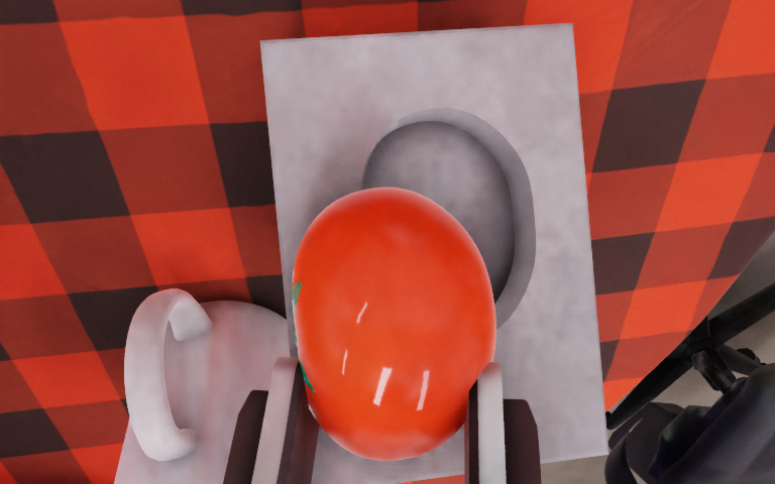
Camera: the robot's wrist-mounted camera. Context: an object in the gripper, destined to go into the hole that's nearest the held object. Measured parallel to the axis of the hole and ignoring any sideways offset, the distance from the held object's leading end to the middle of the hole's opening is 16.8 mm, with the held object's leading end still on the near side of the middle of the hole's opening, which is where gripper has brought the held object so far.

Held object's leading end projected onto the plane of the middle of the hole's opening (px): (384, 309)
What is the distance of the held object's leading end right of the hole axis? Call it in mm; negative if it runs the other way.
-17
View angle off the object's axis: 17°
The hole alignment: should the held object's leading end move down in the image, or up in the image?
Up
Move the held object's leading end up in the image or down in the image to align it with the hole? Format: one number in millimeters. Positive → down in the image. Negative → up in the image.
-21
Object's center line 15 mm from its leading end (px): (397, 339)
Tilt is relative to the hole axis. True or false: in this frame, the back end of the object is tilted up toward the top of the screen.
False
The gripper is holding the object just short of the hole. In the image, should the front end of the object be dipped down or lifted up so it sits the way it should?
down
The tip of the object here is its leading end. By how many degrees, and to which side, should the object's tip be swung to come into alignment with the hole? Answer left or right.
2 degrees, left
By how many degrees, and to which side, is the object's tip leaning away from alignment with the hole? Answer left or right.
2 degrees, right
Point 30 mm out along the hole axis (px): (478, 225)
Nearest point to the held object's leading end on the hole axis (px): (463, 226)
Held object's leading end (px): (392, 318)
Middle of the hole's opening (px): (448, 227)
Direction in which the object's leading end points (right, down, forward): [-0.07, -0.16, 0.98]
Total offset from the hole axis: 27 mm
